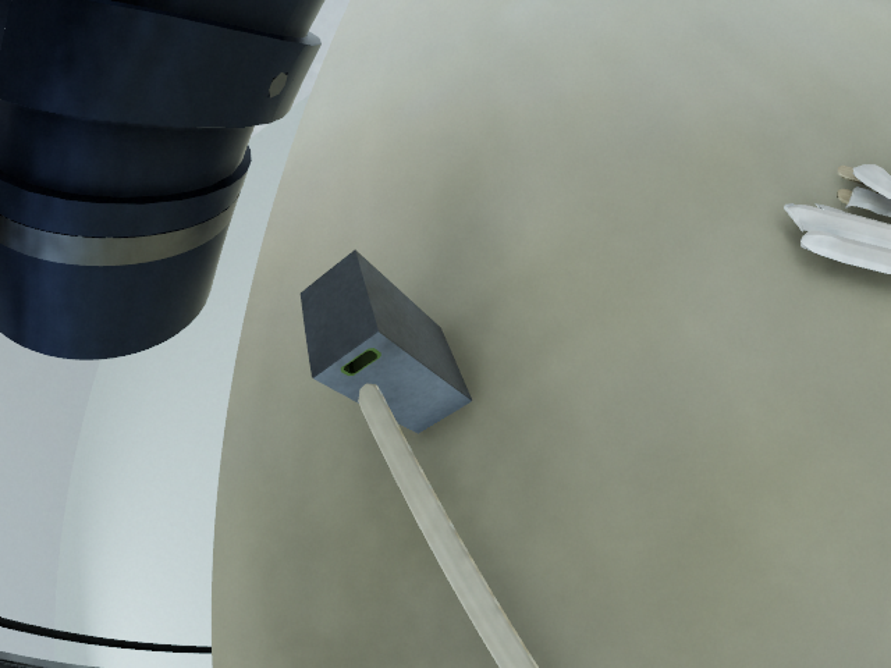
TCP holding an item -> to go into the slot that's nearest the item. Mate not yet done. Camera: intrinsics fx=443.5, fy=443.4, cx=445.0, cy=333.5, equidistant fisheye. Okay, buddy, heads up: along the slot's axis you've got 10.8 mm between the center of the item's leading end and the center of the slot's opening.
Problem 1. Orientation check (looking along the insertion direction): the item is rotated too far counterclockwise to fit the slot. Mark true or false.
True
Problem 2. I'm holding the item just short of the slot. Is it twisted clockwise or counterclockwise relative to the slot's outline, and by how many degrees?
Counterclockwise, 8 degrees.
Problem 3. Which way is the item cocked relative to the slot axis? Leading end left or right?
Left
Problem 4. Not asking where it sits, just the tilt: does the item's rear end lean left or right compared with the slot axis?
Right
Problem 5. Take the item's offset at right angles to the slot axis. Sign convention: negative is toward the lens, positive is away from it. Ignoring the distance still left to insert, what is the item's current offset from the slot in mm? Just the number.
-3.2
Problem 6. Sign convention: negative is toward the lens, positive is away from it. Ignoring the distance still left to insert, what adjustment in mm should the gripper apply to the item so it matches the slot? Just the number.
3.2
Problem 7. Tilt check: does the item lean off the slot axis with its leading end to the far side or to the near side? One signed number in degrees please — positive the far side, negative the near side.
0
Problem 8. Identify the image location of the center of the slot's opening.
(360, 362)
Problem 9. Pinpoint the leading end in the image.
(364, 387)
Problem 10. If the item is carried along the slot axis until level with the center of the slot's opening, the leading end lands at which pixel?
(356, 355)
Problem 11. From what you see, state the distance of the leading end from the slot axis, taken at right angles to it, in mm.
3.3 mm
